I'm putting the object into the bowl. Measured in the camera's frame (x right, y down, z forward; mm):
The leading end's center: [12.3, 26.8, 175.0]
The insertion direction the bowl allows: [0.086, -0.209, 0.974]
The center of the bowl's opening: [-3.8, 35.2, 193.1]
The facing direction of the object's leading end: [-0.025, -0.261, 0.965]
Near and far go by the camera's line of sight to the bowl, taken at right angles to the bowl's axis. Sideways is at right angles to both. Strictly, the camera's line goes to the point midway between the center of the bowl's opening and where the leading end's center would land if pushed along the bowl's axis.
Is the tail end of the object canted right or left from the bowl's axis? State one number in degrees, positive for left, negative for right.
-7
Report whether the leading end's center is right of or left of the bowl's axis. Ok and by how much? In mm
right, 15.3 mm
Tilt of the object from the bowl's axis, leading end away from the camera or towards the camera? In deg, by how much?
towards, 2°
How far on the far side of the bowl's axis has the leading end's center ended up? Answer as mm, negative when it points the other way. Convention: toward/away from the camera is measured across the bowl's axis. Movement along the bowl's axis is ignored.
-14.5
